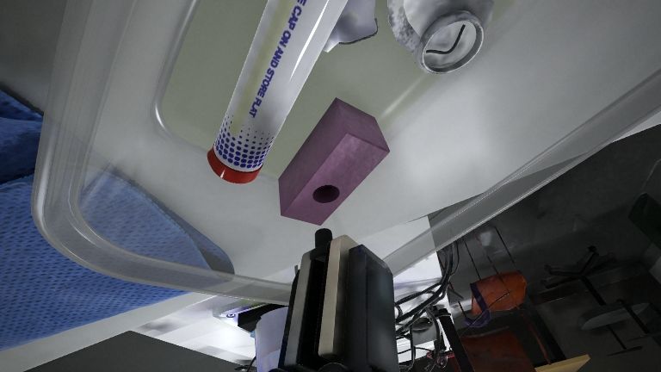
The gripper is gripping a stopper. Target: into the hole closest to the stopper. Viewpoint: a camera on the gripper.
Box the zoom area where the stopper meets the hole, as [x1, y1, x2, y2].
[250, 150, 380, 280]
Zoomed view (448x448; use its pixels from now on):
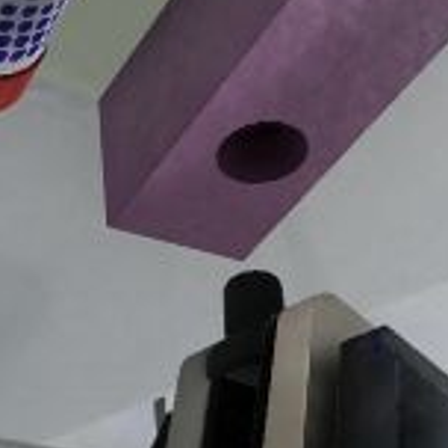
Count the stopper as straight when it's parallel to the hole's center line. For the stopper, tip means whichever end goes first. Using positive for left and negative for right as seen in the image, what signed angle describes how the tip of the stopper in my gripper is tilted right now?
-4°
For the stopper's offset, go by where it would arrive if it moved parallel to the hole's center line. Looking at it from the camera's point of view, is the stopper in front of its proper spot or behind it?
front
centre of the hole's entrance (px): (262, 153)
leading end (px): (251, 281)
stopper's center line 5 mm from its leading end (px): (256, 325)
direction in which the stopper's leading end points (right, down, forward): [-0.10, -0.78, 0.61]
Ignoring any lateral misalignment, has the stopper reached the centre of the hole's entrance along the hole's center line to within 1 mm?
no
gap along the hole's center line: 19.9 mm
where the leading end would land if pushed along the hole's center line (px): (226, 139)
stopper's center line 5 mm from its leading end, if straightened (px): (259, 323)
